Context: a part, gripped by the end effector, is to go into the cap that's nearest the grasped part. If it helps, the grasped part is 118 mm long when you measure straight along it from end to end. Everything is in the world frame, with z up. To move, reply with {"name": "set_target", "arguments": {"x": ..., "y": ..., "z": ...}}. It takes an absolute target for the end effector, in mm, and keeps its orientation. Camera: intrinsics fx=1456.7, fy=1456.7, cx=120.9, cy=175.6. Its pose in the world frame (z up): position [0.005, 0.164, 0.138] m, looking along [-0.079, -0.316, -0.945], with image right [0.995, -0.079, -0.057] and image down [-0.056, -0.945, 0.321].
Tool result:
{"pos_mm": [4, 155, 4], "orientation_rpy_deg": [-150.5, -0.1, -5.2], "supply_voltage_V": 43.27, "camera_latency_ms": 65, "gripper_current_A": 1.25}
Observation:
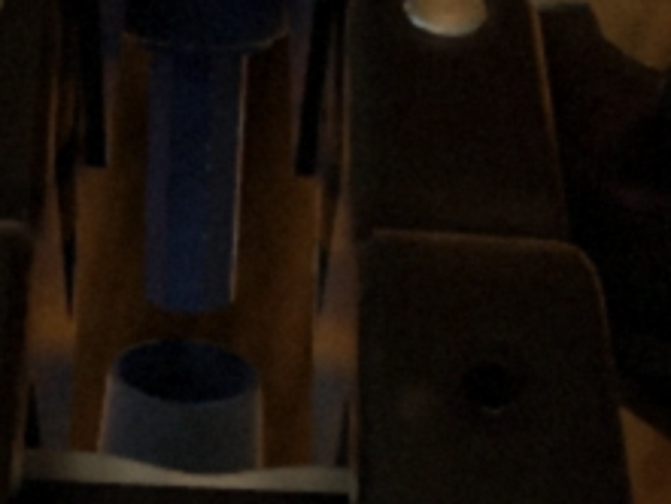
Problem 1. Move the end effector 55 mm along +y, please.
{"name": "set_target", "arguments": {"x": 4, "y": 210, "z": 4}}
